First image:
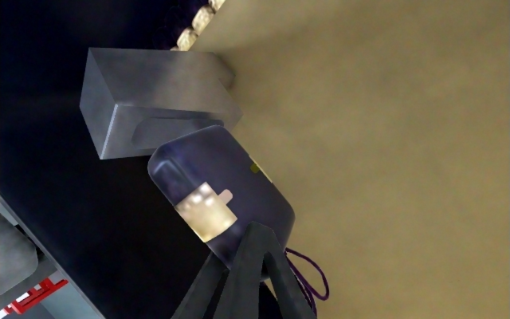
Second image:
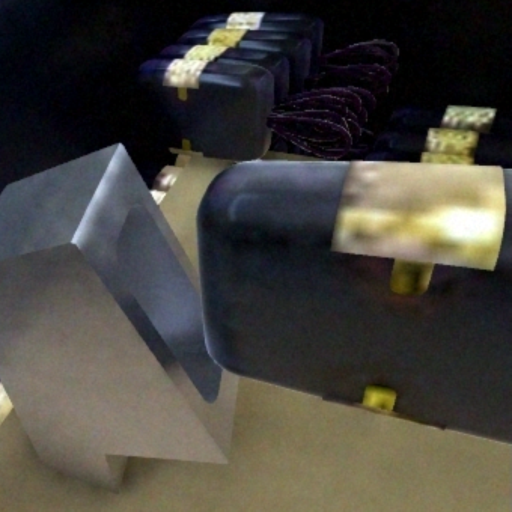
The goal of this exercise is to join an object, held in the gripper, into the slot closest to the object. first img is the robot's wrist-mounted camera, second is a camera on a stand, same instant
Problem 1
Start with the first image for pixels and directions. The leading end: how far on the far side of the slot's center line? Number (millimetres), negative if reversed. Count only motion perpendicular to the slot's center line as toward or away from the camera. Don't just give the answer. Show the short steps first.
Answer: The first image: leading end at (184, 138), slot at (183, 133)
The second image: leading end at (204, 271), slot at (177, 307)
Let g be the gap along the axis, d the offset away from the first image's camera, and s the offset to the right in the first image
s ≈ -1.1 mm
In the first image it looks 3.2 mm out along the axis: 0.82 g + 0.57 d = 3.2
In the second image it looks -8.4 mm across the axis (down is positive): 1.0 d + 0.07 s = -8.4
Solving: g = 9.7 mm, d = -8.3 mm
Final answer: -8.3
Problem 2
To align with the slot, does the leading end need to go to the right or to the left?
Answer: Right
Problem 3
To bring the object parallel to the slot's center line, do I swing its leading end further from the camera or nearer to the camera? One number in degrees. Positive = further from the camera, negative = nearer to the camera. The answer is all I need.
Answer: 18
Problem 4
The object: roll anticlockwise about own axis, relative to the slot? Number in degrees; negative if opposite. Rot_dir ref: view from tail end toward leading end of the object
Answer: -3
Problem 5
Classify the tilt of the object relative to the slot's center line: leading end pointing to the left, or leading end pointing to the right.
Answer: Left
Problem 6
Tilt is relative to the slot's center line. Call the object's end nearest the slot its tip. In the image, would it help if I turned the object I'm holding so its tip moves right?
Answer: Yes
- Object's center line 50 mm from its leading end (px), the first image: (238, 203)
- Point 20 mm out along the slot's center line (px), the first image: (197, 157)
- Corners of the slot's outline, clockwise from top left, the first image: (140, 116), (228, 120), (211, 144), (127, 150)
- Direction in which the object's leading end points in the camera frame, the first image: [-0.64, -0.77, 0.00]
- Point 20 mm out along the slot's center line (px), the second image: (252, 297)
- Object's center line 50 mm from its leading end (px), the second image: (449, 307)
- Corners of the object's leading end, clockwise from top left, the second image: (208, 173), (217, 313), (201, 356), (188, 213)
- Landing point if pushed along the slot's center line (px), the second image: (171, 276)
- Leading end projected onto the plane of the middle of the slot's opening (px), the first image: (178, 127)
